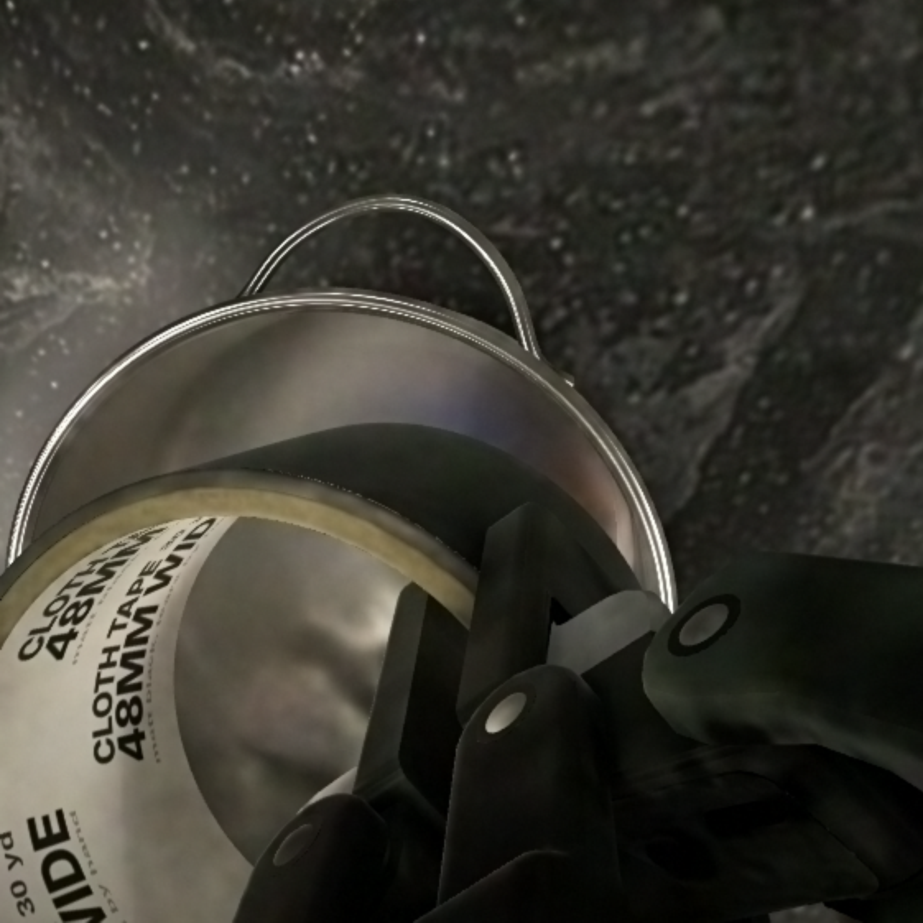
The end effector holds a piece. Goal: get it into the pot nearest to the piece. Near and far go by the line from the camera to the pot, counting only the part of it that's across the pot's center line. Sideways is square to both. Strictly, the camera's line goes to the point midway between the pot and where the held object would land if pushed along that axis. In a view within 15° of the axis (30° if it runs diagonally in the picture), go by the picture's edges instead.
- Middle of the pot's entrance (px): (333, 630)
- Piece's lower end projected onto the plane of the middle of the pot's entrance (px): (419, 636)
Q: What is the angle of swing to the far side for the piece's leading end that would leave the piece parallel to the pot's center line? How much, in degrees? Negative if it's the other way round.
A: -1
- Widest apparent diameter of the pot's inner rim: 649 px
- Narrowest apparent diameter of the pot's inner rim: 600 px
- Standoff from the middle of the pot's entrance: 26 mm
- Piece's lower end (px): (394, 701)
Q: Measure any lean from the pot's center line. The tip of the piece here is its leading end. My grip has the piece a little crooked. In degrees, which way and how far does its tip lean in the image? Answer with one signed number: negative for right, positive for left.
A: -12°
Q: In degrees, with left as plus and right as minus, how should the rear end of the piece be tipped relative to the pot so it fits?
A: -12°
